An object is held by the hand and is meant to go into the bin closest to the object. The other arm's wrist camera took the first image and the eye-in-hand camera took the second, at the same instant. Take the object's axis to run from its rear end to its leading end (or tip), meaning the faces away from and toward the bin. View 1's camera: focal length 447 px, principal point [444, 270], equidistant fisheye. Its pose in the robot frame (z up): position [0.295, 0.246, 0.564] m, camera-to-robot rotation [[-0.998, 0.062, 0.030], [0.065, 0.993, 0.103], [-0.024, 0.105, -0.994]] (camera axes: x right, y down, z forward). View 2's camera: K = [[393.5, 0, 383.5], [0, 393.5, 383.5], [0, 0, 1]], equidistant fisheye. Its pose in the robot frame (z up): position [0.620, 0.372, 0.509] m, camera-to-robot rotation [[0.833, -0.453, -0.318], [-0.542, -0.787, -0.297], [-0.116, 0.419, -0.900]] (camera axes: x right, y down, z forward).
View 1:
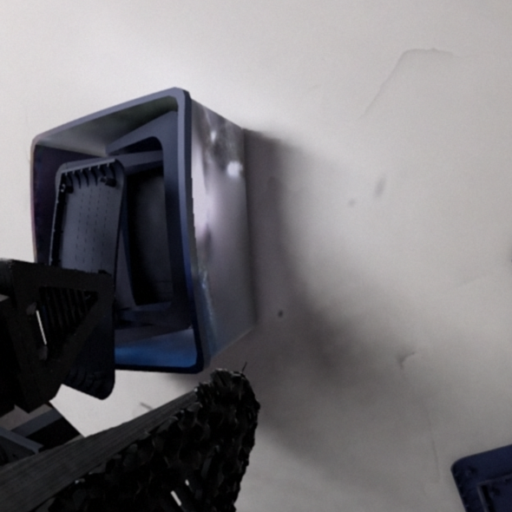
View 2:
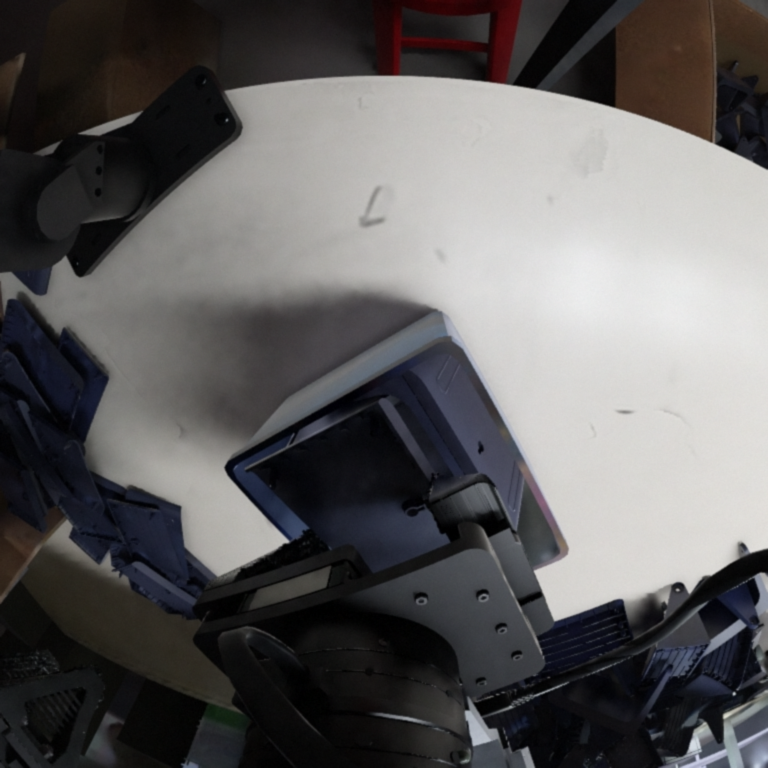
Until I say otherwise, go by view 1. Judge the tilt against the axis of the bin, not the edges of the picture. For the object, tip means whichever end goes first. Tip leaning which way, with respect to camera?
Toward the camera.

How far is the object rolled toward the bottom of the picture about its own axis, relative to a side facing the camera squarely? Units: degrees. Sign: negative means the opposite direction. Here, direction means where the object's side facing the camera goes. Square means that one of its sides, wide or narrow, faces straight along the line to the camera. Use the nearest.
1

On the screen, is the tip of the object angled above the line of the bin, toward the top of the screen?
No

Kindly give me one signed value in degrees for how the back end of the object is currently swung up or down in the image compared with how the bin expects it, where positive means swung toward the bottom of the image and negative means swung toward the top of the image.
-10°

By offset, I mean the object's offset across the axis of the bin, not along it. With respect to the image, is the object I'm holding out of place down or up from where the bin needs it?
down

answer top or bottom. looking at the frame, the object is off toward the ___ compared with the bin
bottom
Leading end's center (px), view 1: [84, 277]
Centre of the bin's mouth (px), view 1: [97, 241]
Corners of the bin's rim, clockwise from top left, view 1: [34, 141], [181, 92], [201, 367], [52, 359]
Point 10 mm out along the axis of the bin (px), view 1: [87, 241]
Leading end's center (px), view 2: [381, 515]
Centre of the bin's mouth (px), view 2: [404, 521]
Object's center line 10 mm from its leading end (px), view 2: [383, 529]
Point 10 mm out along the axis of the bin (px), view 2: [403, 533]
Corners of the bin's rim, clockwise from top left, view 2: [228, 467], [450, 346], [564, 553], [376, 613]
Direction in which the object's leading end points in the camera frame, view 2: [-0.11, -0.47, 0.87]
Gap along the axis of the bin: 15.4 mm
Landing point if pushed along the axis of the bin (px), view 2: [384, 496]
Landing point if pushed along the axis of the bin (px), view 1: [100, 274]
